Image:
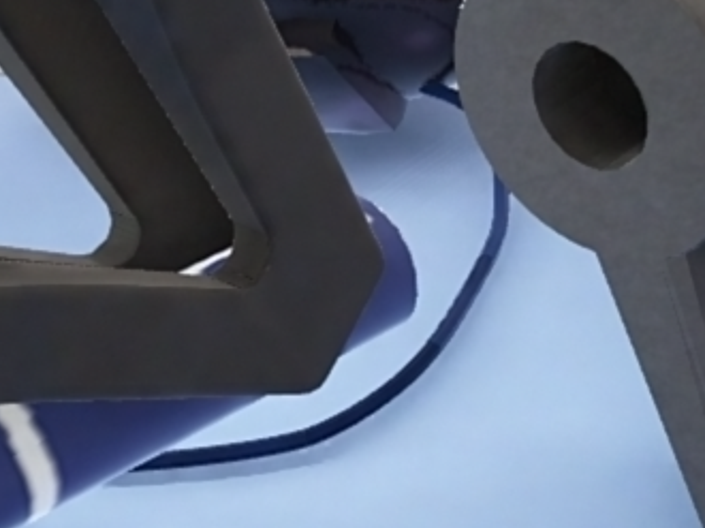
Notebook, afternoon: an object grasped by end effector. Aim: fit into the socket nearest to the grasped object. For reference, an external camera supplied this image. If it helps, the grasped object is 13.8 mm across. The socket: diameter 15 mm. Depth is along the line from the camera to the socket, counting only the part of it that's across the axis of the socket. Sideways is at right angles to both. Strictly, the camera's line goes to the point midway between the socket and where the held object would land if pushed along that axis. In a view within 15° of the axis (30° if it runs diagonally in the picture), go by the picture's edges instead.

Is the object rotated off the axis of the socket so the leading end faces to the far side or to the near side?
Near side
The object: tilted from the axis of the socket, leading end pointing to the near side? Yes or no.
Yes
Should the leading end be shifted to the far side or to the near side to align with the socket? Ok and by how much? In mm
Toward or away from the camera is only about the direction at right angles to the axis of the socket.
2 mm to the near side
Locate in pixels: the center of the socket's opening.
(588, 106)
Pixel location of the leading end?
(382, 254)
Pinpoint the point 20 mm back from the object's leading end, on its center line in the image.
(218, 336)
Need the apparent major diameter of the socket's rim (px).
141
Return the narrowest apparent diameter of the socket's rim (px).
100
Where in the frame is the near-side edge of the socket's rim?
(632, 76)
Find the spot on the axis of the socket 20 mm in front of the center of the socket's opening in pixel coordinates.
(470, 188)
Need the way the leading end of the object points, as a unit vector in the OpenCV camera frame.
[0.78, -0.39, 0.48]
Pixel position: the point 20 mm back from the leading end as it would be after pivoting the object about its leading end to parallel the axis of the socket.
(237, 354)
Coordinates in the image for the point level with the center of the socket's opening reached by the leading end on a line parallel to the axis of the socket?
(579, 117)
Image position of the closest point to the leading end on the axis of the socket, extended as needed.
(390, 243)
